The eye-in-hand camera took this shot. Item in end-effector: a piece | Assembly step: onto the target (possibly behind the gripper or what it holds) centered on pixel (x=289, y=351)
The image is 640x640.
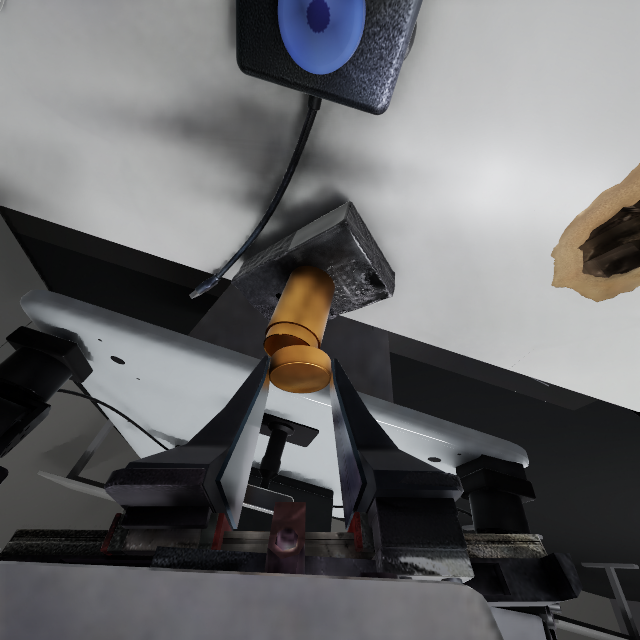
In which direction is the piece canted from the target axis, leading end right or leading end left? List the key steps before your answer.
Leading end at (300, 363)
10 mm back along its center line: (300, 378)
If it were straight, that would be at (296, 378)
The difference has a component of 3.7 px right
At about 1.89 px/mm, that's 3.7 / 1.89 = 2.0 mm
Its tail end leans asin(2.0 / 10) = 12° that way, so its leading end points left
=> left
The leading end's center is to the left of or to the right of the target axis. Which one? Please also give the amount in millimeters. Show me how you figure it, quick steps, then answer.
Leading end at (300, 363), target at (289, 351)
Gap along the axis ≈ 5.8 mm
Pushed straight on, it lands at (303, 354)
Its miss has a component of 14.8 px right
Scale that way ≈ 1.76 px/mm
Offset = 14.8 / 1.76 = 8.4 mm
=> right, 8.4 mm
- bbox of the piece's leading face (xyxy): [270, 344, 330, 378]
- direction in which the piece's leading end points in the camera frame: [0.00, -0.74, 0.67]
